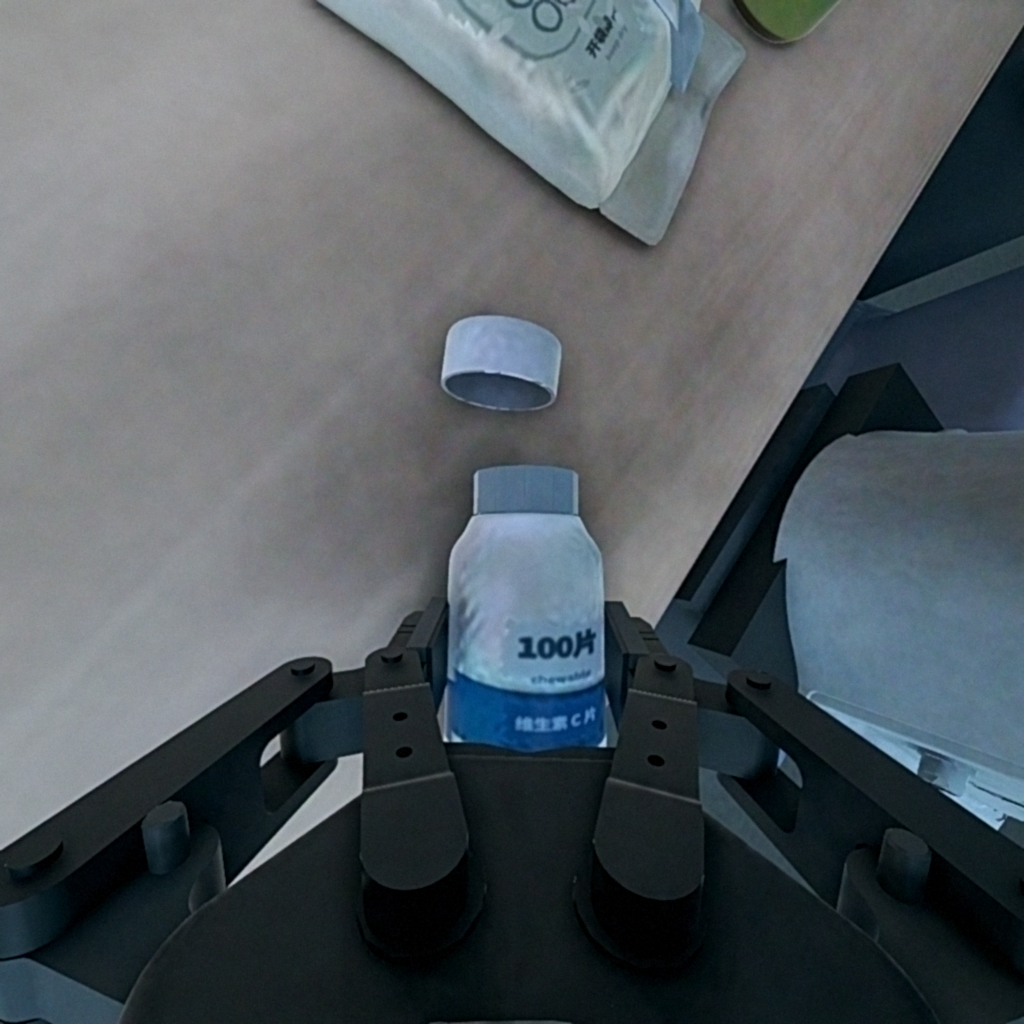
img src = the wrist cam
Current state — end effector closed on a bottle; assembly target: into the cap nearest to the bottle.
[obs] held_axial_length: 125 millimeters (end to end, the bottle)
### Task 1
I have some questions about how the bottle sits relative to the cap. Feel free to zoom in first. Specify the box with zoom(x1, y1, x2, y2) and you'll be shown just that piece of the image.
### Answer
zoom(260, 240, 820, 800)
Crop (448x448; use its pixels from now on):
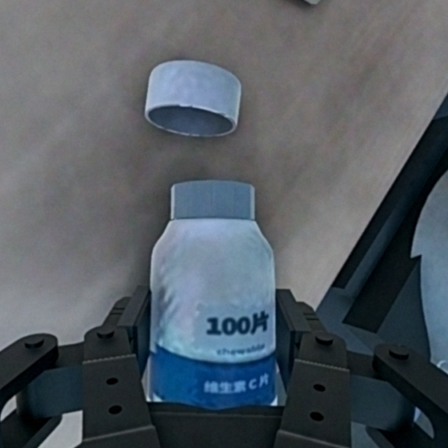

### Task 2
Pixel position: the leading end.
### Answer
[212, 187]

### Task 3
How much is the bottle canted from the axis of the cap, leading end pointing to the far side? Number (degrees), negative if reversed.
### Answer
+1

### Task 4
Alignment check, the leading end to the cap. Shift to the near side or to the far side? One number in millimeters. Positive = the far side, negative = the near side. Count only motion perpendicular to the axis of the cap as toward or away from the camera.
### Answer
-1.2

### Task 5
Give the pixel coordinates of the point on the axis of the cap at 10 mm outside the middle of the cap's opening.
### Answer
[187, 146]

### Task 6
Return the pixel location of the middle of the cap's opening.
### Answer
[190, 122]

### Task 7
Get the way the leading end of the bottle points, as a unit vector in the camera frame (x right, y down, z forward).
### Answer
[0.01, -1.00, 0.09]

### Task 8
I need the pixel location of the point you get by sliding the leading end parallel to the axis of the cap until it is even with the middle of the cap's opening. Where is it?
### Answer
[220, 126]

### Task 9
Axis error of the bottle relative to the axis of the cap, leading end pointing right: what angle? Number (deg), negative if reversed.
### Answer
-7

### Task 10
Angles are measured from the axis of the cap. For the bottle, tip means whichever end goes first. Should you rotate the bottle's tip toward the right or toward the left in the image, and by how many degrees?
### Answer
Toward the right, 7°
